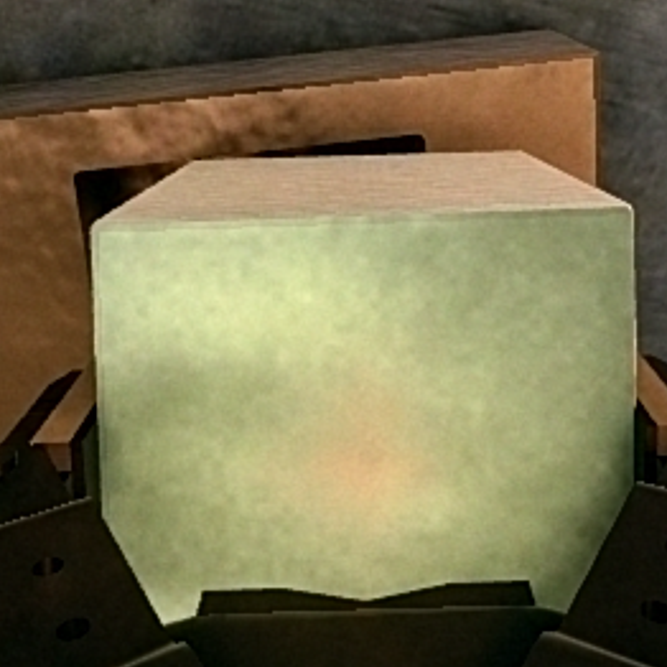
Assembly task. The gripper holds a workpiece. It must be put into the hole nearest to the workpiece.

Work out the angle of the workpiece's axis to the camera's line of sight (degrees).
16.0°
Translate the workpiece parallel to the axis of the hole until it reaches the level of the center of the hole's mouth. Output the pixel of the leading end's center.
(356,297)
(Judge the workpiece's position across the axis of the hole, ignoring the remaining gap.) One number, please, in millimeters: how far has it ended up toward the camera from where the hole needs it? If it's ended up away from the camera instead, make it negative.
+3.0 mm
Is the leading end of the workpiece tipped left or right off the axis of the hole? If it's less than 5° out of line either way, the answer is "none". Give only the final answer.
none
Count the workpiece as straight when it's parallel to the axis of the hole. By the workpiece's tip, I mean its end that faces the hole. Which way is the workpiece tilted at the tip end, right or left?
Right
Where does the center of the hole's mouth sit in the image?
(270,316)
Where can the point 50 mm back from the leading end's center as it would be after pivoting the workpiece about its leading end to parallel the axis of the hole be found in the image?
(387,471)
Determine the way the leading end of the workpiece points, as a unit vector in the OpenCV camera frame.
[-0.02, -0.05, 1.00]
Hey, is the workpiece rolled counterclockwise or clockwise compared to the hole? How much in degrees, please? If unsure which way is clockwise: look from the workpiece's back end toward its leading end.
Clockwise, 4.1°
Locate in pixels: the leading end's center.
(361,323)
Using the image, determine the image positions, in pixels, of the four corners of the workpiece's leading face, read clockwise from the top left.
(187,159), (524,150), (530,481), (200,493)
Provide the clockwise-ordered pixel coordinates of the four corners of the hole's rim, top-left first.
(68,172), (424,133), (448,442), (126,486)
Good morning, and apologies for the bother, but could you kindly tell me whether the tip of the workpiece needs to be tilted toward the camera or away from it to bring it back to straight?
Toward
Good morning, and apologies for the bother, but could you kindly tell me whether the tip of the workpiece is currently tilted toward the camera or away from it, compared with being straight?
Away
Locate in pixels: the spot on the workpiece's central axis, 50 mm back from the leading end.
(362,414)
